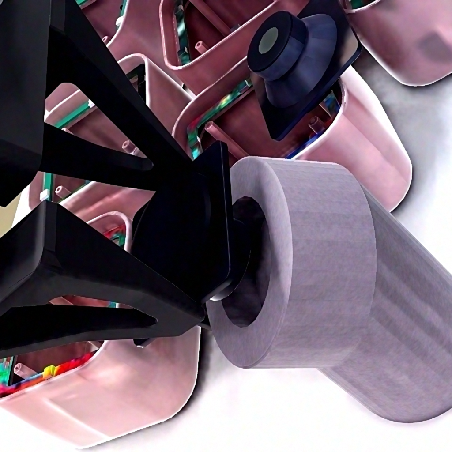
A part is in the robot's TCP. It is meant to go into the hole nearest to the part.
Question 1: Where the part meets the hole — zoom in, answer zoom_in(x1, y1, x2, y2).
zoom_in(50, 140, 330, 420)
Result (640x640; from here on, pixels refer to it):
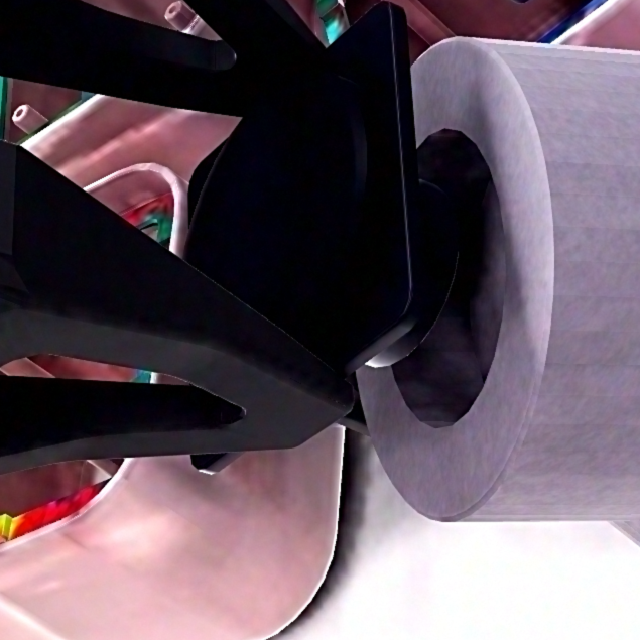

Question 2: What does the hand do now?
Swing the part's tail end 14.6° down in the image and 9.8° away from the camera, pivoting on its leading end. Then slide it straight in.

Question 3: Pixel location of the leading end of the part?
(403, 275)

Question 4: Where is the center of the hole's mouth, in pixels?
(440, 278)

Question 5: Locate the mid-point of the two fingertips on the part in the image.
(320, 248)

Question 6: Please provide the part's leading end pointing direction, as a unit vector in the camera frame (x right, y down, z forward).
[0.80, 0.30, 0.52]

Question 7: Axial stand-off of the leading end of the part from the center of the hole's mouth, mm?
5.8 mm

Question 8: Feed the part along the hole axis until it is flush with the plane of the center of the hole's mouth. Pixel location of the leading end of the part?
(439, 276)

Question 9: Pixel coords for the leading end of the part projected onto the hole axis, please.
(403, 276)
